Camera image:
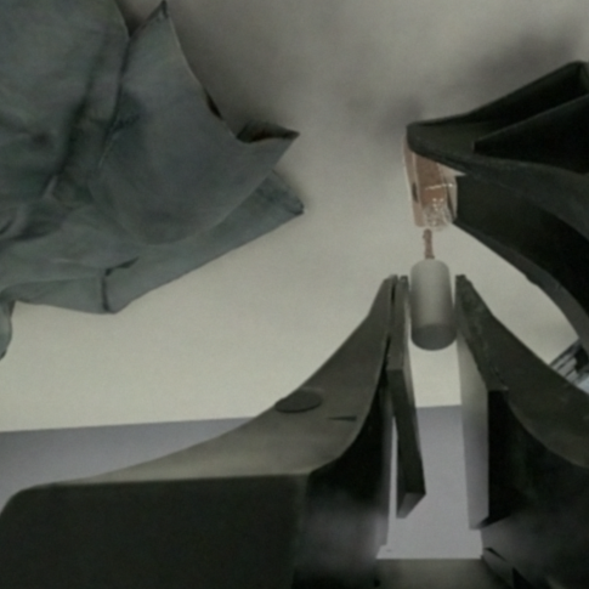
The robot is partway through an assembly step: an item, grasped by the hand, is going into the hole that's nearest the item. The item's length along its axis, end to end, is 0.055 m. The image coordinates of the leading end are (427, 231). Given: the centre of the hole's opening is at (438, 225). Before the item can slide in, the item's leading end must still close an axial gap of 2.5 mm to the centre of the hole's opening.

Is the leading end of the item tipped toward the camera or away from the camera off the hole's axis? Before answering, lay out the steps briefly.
Leading end at (427, 231)
50 mm back along its center line: (432, 328)
If it were straight, that would be at (447, 340)
The difference has a component of 12.3 px toward the camera
At about 1.36 px/mm, that's 12.3 / 1.36 = 9.0 mm
Its rear end leans asin(9.0 / 50) = 10° that way, so its leading end points away from the camera
Answer: away
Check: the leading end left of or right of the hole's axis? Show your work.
Leading end at (427, 231), hole at (438, 225)
Gap along the axis ≈ 2.5 mm
Pushed straight in, it lands at (426, 227)
Its miss has a component of 12.6 px left
Scale that way ≈ 2.38 px/mm
Offset = 12.6 / 2.38 = 5.3 mm
Answer: left
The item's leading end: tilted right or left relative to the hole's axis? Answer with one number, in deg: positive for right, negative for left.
4
